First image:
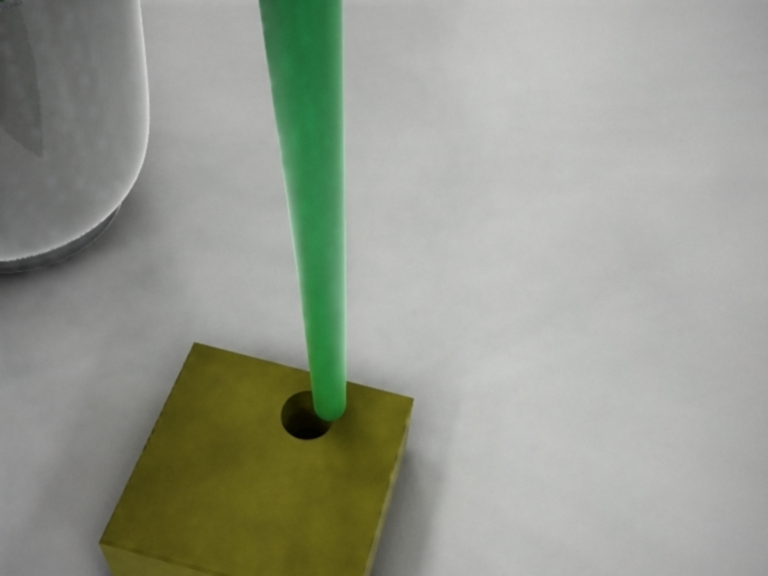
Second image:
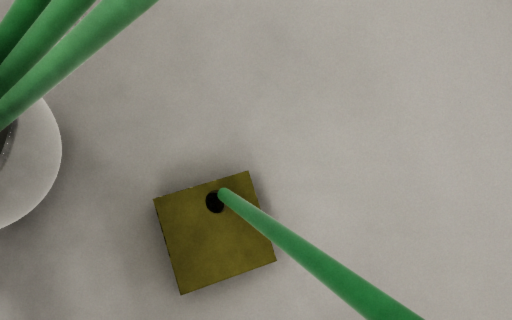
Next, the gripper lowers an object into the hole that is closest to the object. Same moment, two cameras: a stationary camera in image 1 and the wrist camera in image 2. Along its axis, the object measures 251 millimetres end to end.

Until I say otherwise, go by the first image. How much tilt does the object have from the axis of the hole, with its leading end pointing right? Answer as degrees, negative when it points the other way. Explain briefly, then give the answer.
Leading end at (329, 404)
50 mm back along its center line: (325, 339)
If it were straight, that would be at (333, 269)
The difference has a component of 8.3 px left
At about 5.29 px/mm, that's 8.3 / 5.29 = 1.6 mm
Its back end leans asin(1.6 / 50) = 2° that way, so its leading end points right
Answer: 2
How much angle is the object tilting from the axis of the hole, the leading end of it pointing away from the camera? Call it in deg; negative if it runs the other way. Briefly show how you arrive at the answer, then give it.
If it were straight, the object would be seen about 31° from end-on
It's seen about 14° from end-on
Its back end leans 31 - 14 = 17° towards the camera, so its leading end points away from the camera
Answer: 17
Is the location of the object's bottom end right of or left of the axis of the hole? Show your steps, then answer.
Leading end at (329, 404), hole at (307, 414)
Gap along the axis ≈ 3.2 mm
Pushed straight in, it lands at (329, 411)
Its miss has a component of 21.8 px right
Scale that way ≈ 4.24 px/mm
Offset = 21.8 / 4.24 = 5.1 mm
Answer: Right
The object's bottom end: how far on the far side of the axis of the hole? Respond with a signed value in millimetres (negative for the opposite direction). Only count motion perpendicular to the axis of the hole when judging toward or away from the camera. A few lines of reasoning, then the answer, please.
Leading end at (329, 404), hole at (307, 414)
Gap along the axis ≈ 3.2 mm
Pushed straight in, it lands at (329, 411)
Its miss has a component of 3.8 px away from the camera
Scale that way ≈ 3.67 px/mm
Offset = 3.8 / 3.67 = 1.0 mm
Answer: 1.0
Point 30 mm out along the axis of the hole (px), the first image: (307, 342)
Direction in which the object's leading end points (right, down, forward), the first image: [-0.04, 0.35, 0.94]
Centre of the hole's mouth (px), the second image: (216, 201)
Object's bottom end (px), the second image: (223, 194)
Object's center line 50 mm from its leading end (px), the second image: (252, 215)
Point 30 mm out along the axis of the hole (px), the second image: (222, 197)
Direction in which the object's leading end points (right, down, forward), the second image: [-0.33, -0.11, 0.94]
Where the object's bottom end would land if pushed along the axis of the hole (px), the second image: (223, 194)
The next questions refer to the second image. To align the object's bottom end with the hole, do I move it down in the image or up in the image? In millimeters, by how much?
Down, 3.8 mm
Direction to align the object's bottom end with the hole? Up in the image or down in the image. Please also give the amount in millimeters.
Down, 3.8 mm
